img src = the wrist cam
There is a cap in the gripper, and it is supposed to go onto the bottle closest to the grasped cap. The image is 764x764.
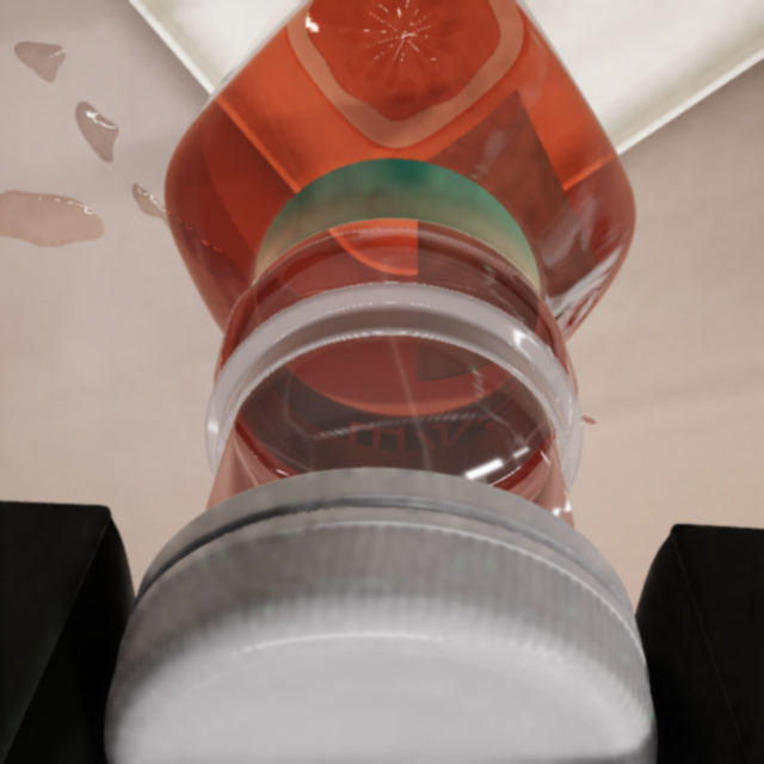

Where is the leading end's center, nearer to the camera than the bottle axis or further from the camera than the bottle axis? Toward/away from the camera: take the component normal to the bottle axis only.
nearer
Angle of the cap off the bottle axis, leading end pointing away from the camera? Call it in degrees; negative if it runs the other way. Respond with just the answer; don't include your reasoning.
-1
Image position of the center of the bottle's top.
(388, 550)
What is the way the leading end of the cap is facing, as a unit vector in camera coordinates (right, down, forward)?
[0.03, -0.58, 0.82]
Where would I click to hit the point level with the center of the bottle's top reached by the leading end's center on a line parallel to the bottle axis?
(386, 537)
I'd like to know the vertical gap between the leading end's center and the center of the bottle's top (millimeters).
12.9
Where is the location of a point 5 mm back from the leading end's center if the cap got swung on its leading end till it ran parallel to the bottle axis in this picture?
(380, 706)
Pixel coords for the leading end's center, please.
(382, 651)
